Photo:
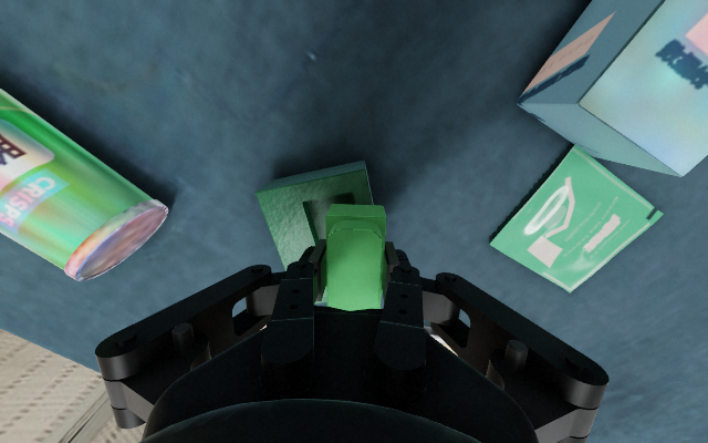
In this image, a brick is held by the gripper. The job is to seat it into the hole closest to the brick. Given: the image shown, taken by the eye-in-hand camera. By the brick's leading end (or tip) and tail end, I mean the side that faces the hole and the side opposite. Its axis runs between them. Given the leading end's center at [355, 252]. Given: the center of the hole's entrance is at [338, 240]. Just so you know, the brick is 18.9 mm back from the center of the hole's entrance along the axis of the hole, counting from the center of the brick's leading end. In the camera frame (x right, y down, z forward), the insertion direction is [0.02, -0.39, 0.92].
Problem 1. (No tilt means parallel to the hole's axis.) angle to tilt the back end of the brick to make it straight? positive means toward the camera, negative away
-3.7°

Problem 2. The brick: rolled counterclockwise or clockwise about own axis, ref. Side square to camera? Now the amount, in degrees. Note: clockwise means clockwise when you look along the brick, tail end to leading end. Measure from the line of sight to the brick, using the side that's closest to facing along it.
counterclockwise, 2.2°

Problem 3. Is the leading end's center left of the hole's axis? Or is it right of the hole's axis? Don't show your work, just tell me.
right

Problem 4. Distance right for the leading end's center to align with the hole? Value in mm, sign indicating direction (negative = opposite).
-12.4

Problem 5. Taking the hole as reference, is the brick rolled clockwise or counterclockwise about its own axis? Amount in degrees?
clockwise, 13.6°

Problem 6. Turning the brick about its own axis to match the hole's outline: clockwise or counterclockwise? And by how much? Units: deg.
counterclockwise, 13.6°

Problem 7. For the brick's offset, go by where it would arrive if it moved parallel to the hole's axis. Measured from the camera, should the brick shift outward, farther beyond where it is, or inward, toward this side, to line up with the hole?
Outward

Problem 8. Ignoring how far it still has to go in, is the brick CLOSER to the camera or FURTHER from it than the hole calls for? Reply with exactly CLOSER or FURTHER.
CLOSER
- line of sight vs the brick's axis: 26.4°
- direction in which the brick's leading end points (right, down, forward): [0.04, -0.33, 0.94]
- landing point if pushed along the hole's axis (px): [356, 238]
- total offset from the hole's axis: 12.7 mm
